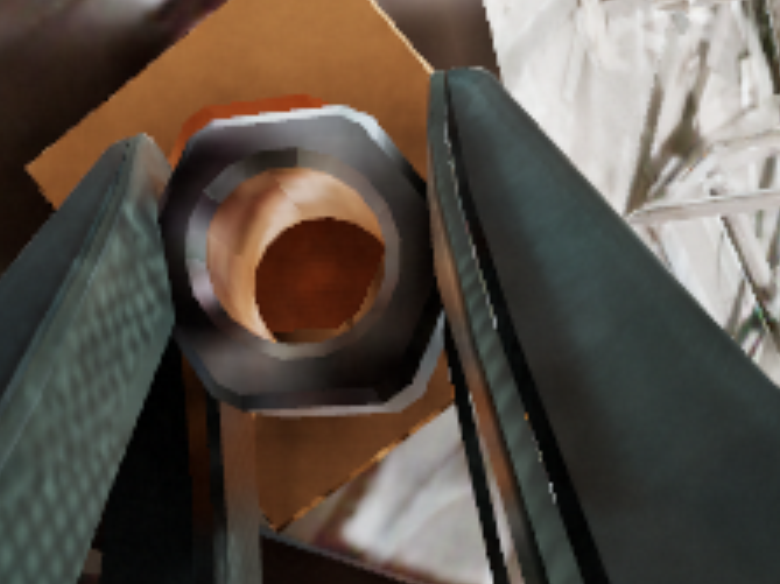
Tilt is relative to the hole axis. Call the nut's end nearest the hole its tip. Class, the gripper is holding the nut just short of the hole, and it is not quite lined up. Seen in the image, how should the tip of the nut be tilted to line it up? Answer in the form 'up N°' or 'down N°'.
up 7°
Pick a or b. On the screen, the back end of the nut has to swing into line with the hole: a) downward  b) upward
a
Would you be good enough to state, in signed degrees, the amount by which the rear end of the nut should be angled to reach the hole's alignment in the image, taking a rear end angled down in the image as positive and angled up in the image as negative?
+7°
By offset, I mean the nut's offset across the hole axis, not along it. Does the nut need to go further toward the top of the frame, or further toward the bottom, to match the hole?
Further toward the top
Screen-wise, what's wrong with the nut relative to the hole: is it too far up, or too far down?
It's too far down on the screen.
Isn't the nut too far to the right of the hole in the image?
Yes
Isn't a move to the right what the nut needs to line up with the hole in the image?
No
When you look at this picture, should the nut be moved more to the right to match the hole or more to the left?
left
